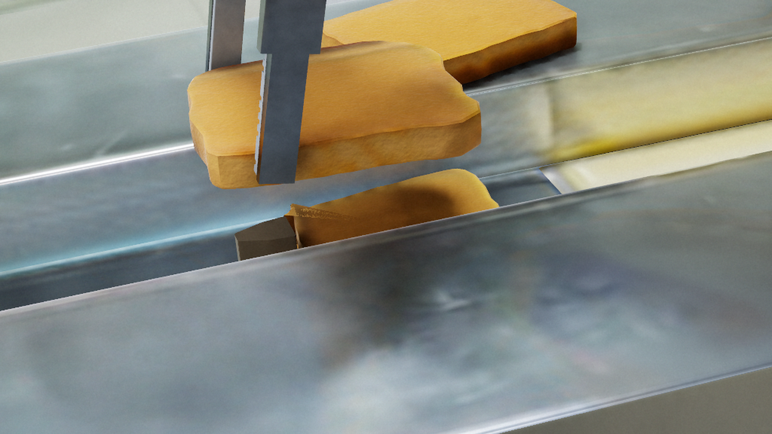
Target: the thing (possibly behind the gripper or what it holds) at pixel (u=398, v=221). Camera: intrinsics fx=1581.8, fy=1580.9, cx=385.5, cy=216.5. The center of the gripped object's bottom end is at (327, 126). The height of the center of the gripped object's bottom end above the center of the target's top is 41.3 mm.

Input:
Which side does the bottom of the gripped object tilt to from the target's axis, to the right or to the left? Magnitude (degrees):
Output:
1 degree left

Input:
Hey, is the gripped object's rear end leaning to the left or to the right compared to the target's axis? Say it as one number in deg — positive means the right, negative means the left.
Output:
+1
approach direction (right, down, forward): [0.07, 0.87, 0.48]
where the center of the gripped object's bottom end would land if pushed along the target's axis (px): (337, 230)

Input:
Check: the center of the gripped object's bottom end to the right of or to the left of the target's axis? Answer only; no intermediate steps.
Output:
left
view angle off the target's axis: 61 degrees

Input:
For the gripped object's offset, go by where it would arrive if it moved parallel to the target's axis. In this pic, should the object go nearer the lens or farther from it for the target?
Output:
Farther

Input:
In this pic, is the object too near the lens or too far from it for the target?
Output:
Too near
